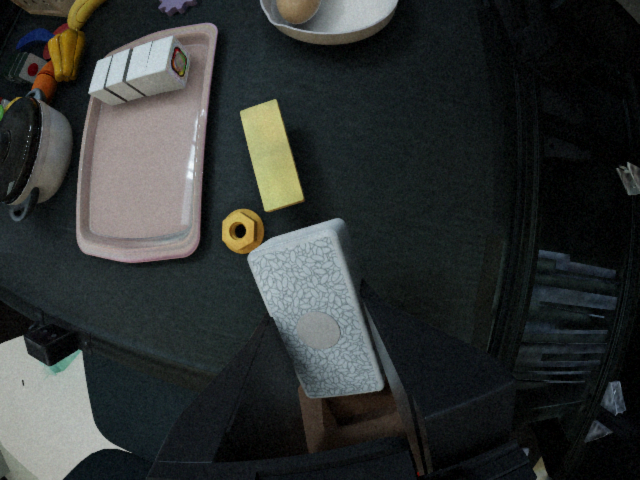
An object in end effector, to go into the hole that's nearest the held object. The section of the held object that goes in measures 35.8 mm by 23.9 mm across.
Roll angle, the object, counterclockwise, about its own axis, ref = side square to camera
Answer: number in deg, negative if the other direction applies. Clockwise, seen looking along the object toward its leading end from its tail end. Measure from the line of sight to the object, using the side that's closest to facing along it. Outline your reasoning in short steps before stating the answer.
Across its leading end, its midline runs from (314, 384) to (385, 374)
Square to the camera, that would run from (313, 393) to (383, 366)
So it's rolled about 21° clockwise
=> -21

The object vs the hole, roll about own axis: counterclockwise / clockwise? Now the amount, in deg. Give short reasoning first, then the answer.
Across its leading end, its midline runs from (314, 384) to (385, 374)
Matched to the hole, that would run from (313, 389) to (385, 370)
So it's rolled about 12° clockwise
=> 12° clockwise

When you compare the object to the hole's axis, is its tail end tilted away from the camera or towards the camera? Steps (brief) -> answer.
Leading end at (348, 380)
50 mm back along its center line: (313, 285)
If it were straight, that would be at (316, 299)
The difference has a component of 17.4 px away from the camera
At about 1.45 px/mm, that's 17.4 / 1.45 = 12.0 mm
Its tail end leans asin(12.0 / 50) = 14° that way, so its leading end points towards the camera
=> away
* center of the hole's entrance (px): (357, 401)
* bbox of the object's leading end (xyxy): [308, 359, 386, 400]
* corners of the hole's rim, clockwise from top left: (320, 390), (388, 374), (399, 412), (323, 430)
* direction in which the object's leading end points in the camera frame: [0.32, 0.93, 0.18]
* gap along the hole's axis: 16.9 mm
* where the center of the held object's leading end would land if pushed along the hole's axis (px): (356, 399)
